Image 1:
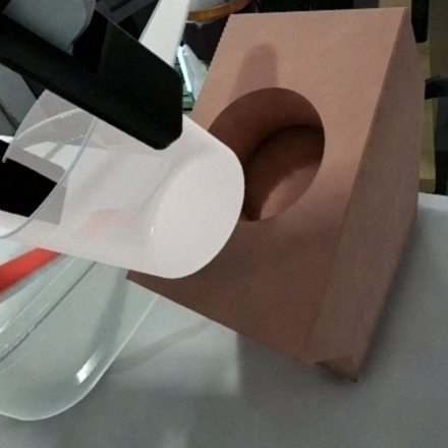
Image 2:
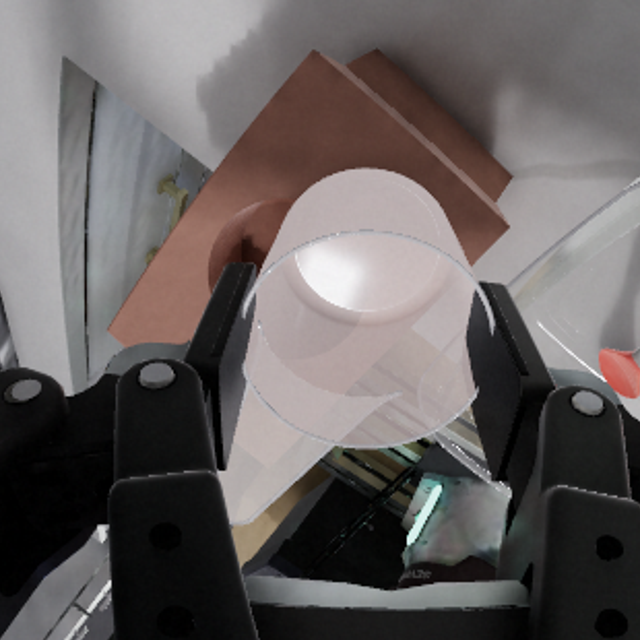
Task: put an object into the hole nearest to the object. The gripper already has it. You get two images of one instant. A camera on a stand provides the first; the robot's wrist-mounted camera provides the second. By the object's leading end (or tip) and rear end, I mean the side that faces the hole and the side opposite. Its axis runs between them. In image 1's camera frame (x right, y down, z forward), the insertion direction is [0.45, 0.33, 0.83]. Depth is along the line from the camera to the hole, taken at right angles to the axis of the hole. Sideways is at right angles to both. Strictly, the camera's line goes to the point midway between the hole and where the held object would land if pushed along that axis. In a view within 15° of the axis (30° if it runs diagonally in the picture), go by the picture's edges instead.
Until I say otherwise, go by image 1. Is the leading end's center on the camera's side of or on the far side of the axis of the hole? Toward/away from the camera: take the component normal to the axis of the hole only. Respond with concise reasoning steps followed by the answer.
Image 1: leading end at (195, 209), hole at (256, 151)
Image 2: leading end at (366, 248), hole at (285, 282)
Let g be the gap along the axis, d the offset away from image 1's camera, and s the offset downward in image 1
s ≈ 26.1 mm
In image 1 it looks 3.5 mm out along the axis: 0.6 g + 0.79 d - 0.13 s = 3.5
In image 2 it looks 8.9 mm across the axis (right is positive): 0.98 d + 0.18 s = 8.9
Solving: g = 5.8 mm, d = 4.3 mm
Final answer: Far side
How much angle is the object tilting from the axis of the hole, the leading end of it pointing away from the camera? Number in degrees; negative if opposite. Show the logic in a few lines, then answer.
If it were straight, the object would be seen about 40° from end-on
It's seen about 53° from end-on
Its rear end leans 53 - 40 = 13° away from the camera, so its leading end points towards the camera
Final answer: -13
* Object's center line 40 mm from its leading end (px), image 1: (76, 153)
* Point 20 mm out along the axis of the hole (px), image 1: (223, 124)
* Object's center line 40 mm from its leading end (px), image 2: (366, 330)
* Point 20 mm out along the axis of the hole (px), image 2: (263, 304)
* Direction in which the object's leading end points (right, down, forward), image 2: [-0.05, -0.52, 0.85]
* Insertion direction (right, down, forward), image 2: [0.08, -0.35, 0.93]
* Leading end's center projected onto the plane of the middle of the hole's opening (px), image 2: (369, 243)
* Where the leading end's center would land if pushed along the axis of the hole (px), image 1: (206, 214)
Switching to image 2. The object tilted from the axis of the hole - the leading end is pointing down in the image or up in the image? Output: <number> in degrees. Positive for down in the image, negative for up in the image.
-11
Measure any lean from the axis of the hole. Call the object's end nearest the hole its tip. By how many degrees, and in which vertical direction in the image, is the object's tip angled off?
11° up
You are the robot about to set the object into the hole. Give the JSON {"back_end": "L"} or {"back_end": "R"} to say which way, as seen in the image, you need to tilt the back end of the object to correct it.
{"back_end": "L"}
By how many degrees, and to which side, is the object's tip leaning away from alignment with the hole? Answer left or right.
7 degrees, left
